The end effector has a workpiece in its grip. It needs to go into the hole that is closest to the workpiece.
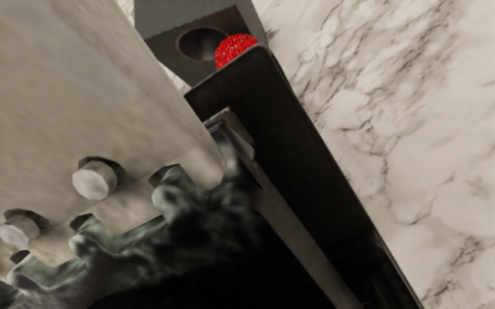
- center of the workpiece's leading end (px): (237, 53)
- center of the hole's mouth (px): (204, 45)
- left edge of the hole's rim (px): (179, 47)
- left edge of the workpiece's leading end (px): (215, 56)
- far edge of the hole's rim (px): (207, 60)
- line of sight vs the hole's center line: 53.8°
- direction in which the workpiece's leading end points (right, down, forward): [-0.20, -0.83, 0.51]
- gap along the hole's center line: 11.9 mm
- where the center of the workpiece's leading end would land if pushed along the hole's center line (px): (236, 41)

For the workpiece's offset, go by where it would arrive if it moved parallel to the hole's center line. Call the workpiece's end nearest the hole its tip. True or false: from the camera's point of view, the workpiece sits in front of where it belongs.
True

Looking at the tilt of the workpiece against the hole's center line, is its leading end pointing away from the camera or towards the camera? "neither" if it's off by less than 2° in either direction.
away

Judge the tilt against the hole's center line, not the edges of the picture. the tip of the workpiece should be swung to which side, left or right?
right

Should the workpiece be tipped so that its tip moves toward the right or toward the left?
Its tip should move toward the right.
